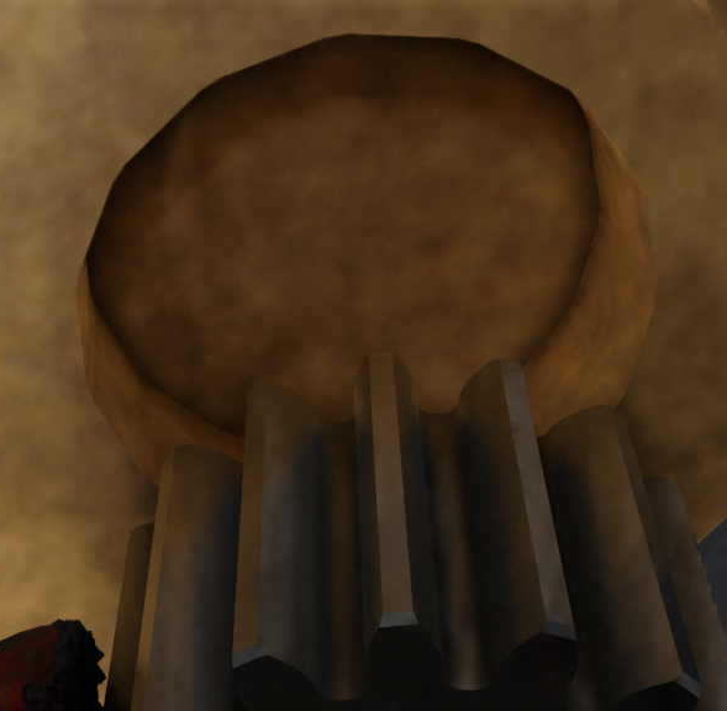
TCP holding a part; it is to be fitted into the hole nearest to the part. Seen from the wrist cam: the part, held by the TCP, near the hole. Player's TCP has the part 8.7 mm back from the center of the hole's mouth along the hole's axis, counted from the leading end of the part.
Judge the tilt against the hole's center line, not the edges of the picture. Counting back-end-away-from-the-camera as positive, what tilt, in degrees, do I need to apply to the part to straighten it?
-3 degrees
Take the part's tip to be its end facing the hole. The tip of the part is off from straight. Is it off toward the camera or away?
toward
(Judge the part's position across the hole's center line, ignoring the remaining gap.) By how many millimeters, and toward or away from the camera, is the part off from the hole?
18 mm away from the camera.
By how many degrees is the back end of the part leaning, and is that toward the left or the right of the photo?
8°, toward the left.
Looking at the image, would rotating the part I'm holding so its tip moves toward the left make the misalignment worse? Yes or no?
No
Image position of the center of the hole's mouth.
(370, 317)
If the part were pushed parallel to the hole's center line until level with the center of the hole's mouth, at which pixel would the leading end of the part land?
(388, 508)
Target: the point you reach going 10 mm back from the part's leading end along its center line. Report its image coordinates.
(414, 674)
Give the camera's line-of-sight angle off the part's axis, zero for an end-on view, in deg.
44°
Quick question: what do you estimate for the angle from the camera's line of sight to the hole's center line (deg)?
30°
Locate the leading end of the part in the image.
(406, 575)
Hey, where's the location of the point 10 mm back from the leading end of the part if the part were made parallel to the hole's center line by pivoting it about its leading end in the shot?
(431, 664)
